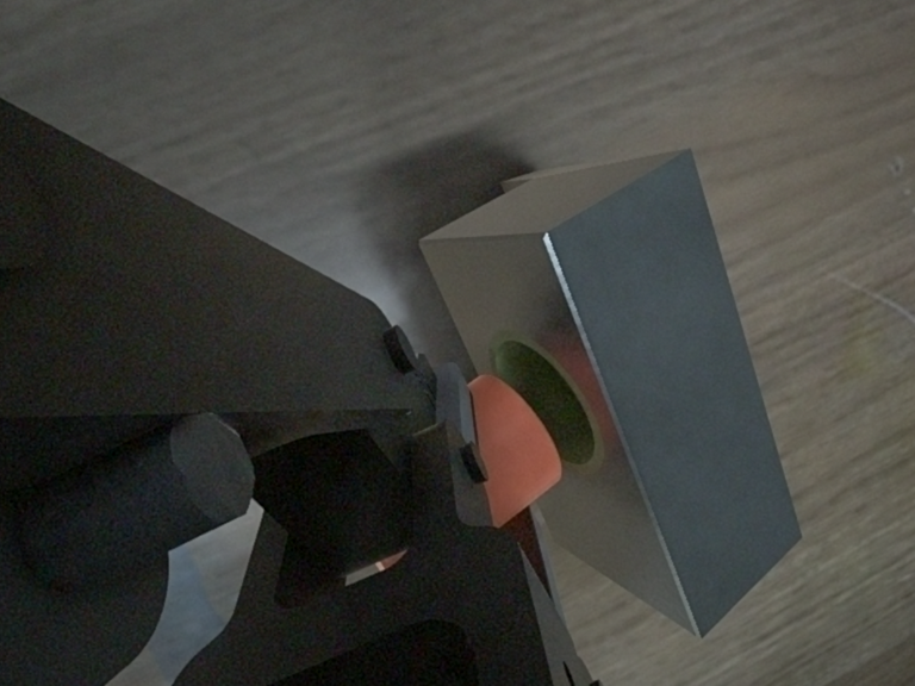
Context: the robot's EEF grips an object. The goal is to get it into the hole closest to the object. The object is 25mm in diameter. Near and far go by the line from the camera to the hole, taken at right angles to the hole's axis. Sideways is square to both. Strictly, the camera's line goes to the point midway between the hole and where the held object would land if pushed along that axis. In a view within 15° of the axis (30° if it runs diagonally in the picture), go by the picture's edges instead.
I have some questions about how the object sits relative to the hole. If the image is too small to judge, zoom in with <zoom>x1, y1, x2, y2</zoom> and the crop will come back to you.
<zoom>400, 220, 700, 520</zoom>
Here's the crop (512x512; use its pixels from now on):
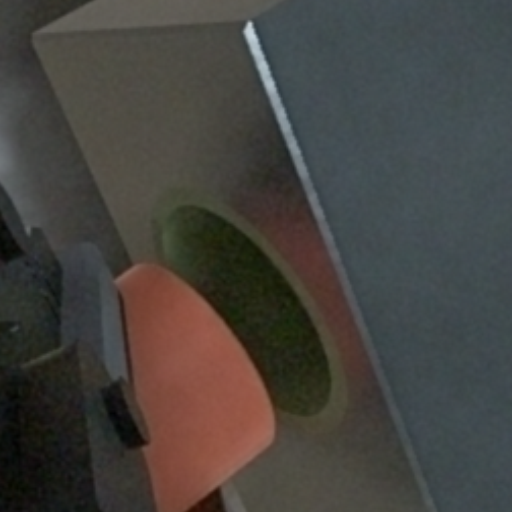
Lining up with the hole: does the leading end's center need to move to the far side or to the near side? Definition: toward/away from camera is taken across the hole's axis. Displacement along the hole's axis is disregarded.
near side
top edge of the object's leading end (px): (135, 266)
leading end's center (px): (200, 354)
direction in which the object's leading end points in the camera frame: [0.79, -0.52, 0.32]
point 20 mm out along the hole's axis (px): (92, 417)
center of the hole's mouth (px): (241, 312)
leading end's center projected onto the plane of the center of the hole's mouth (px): (220, 340)
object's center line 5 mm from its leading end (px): (166, 379)
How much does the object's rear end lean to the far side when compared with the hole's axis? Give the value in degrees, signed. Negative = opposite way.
1.9
